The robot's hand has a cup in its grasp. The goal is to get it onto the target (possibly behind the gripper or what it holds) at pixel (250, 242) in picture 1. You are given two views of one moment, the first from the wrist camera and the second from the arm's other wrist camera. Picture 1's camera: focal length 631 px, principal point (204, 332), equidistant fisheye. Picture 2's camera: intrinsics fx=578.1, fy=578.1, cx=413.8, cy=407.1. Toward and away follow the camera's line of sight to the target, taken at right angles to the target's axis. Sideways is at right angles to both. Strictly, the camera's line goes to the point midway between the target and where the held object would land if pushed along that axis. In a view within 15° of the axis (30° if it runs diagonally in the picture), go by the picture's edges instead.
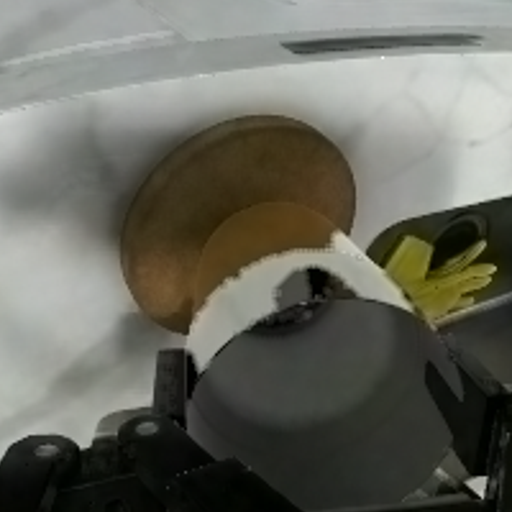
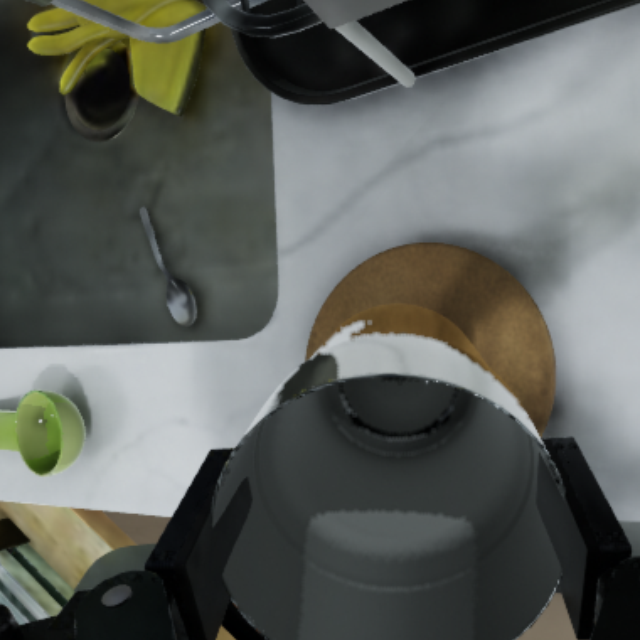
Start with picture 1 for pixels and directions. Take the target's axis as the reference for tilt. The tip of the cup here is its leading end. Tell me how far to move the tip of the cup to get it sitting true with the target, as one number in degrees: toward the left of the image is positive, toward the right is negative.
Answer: 7.3°

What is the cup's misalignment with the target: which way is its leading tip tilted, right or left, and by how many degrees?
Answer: Right, 7.3 degrees

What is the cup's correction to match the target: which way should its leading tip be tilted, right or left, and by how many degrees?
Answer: Left, 7.3 degrees

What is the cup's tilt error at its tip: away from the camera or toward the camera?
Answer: The tip is off by 25.4° away from the camera.
